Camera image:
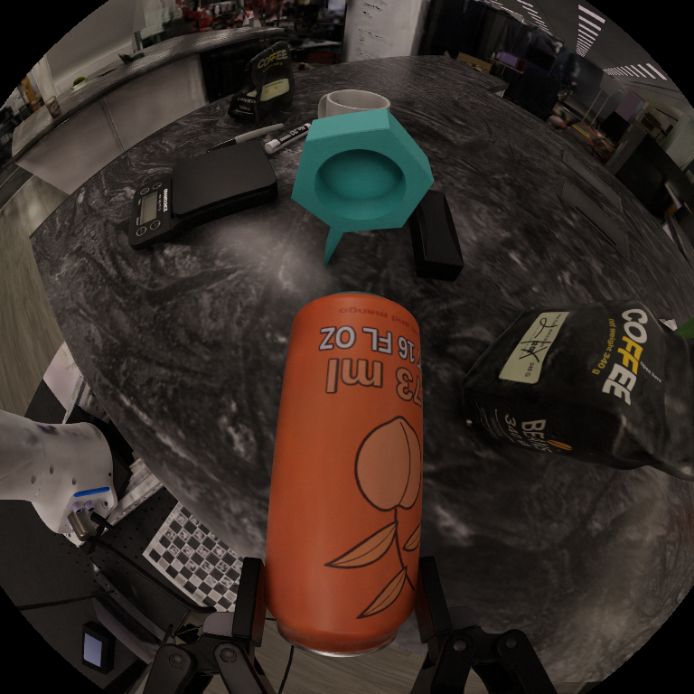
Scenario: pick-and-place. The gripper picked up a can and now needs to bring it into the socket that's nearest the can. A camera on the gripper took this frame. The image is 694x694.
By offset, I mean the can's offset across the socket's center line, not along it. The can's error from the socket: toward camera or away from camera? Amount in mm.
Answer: Away from camera, 6.1 mm.
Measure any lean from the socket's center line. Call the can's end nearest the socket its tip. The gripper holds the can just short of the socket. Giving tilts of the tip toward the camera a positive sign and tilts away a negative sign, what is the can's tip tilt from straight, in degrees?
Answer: -4°
